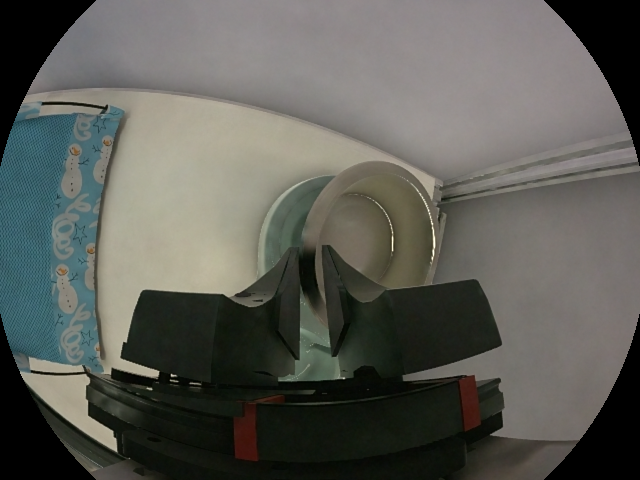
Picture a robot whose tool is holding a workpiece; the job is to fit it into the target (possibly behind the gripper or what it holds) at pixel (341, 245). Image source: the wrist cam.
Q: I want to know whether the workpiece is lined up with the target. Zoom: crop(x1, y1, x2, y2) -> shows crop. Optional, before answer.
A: crop(220, 170, 430, 380)
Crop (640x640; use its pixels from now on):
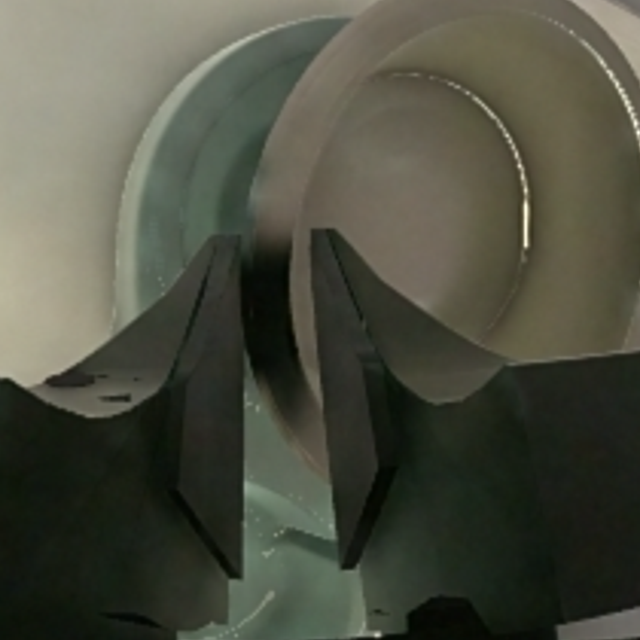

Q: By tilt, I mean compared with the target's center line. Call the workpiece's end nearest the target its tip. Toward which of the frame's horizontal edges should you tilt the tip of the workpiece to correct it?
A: Toward the bottom edge

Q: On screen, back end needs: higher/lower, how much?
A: Higher, 5°

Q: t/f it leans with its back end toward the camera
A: false

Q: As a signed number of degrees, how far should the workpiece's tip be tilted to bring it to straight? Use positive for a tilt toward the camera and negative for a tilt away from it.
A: -14°

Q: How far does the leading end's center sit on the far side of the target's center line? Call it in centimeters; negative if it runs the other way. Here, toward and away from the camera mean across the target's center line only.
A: +0.1
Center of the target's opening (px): [370, 231]
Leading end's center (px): [408, 234]
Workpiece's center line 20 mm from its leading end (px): [451, 244]
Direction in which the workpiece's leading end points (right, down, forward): [-0.43, -0.11, 0.90]

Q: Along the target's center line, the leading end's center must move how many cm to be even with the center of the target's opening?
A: Hard to tell at this size: probably 1.8 to 4.2 cm. A closer look would settle it.
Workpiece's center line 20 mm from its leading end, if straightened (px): [436, 236]
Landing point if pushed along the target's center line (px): [372, 230]
